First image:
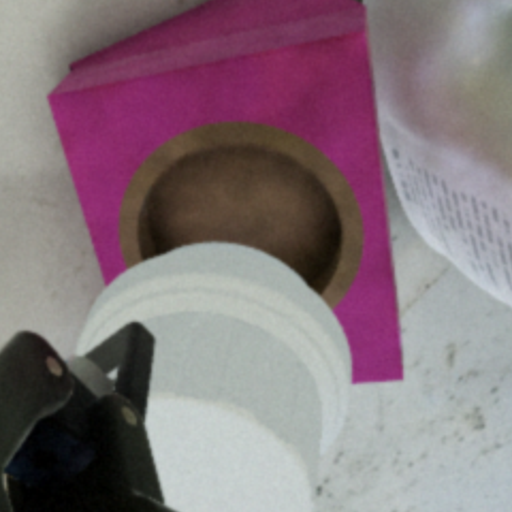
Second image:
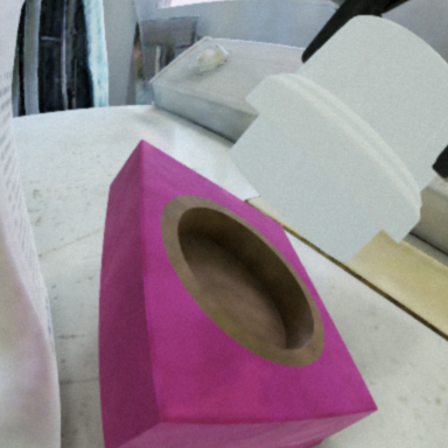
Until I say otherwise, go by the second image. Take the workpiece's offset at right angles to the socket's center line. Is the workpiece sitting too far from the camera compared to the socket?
Yes

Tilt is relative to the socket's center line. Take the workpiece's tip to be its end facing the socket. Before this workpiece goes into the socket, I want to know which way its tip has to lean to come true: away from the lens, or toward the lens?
Away from the lens

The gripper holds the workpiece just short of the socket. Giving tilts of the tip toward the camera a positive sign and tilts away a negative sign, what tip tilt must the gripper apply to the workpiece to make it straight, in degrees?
-1.7°

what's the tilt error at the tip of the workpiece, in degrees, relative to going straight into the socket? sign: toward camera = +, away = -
+1.7°

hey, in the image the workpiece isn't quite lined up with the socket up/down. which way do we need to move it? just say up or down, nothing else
down

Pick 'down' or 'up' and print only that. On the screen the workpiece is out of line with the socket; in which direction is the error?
up

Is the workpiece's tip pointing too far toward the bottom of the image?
Yes

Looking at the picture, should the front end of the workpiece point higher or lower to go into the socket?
higher

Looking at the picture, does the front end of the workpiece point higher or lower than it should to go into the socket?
lower
